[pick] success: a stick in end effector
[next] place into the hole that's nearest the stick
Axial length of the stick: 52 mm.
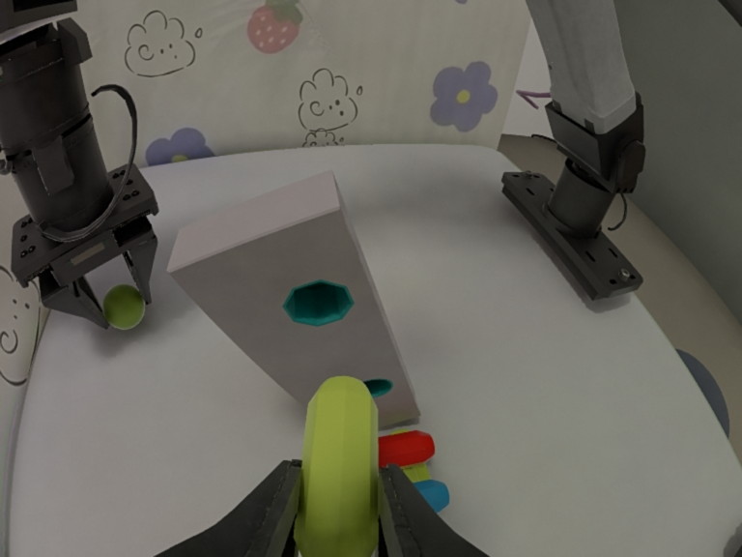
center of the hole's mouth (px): (318, 304)

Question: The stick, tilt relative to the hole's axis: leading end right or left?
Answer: right

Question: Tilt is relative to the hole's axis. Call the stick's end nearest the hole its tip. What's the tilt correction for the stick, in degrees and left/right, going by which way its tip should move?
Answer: 11.1° left
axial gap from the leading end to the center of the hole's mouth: 24.2 mm
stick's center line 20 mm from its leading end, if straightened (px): (355, 450)

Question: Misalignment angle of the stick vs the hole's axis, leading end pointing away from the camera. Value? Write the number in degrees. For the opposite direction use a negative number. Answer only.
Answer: +6.8

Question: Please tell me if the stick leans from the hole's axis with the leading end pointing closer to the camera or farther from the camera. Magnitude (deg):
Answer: 6.8° farther
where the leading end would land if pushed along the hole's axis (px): (333, 323)

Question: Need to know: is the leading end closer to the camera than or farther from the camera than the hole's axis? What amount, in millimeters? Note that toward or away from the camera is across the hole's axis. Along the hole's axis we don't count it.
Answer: 10.6 mm farther

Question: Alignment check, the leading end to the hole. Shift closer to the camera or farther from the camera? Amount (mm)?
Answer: 10.6 mm closer

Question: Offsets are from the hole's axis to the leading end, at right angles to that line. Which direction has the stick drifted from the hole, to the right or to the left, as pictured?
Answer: It has drifted to the right.
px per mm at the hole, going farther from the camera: 2.1
